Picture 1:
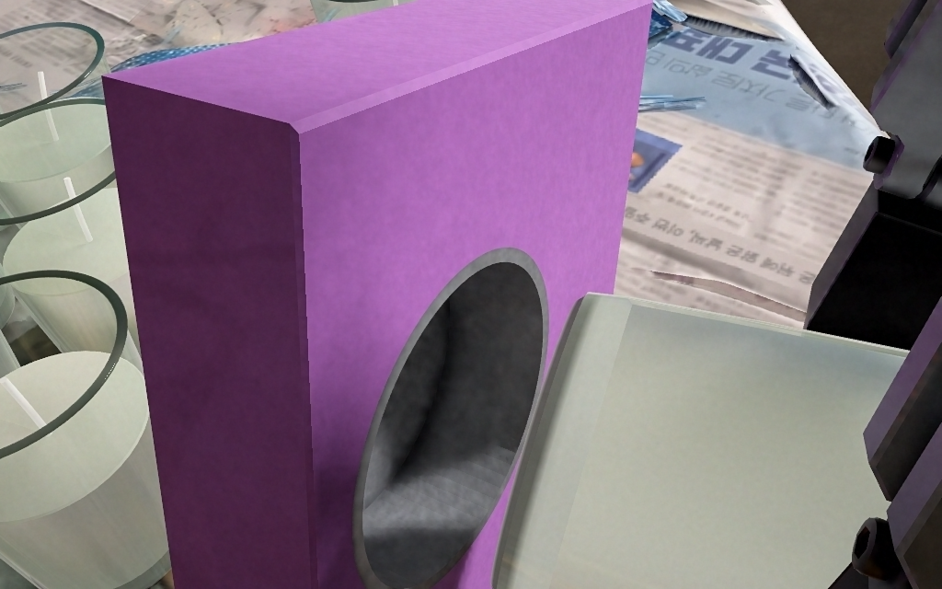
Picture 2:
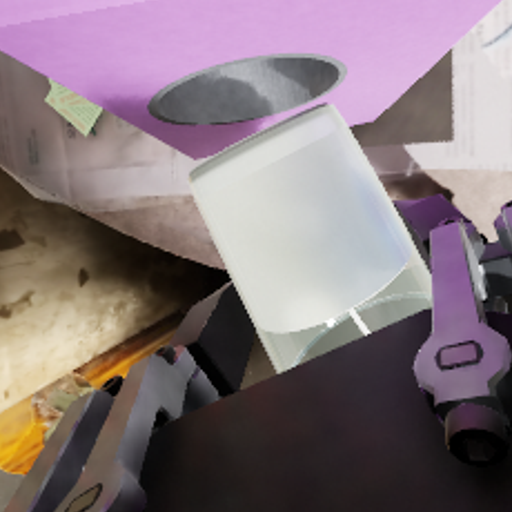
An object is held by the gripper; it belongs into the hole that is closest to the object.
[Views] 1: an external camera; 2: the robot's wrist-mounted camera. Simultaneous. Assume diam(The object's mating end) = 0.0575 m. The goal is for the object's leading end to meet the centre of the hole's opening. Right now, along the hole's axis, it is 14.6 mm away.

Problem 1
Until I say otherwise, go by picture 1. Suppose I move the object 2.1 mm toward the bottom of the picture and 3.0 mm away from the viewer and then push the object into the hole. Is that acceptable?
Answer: No. Tilt the object's back end 4° toward the bottom of the picture and 15° toward the viewer, pivoting on its leading end. Then make that move, and slide it straight in.
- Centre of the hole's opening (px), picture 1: (465, 425)
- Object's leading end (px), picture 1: (537, 441)
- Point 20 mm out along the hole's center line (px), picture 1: (566, 466)
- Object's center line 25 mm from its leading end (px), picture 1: (684, 487)
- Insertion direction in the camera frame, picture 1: [-0.86, -0.28, 0.44]
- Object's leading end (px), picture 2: (259, 138)
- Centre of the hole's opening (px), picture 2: (252, 96)
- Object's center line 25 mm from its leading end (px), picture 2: (294, 205)
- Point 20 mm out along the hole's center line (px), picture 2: (266, 155)
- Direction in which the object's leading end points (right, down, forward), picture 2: [-0.45, -0.87, -0.21]
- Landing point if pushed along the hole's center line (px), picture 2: (248, 93)
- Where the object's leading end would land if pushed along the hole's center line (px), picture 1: (462, 411)
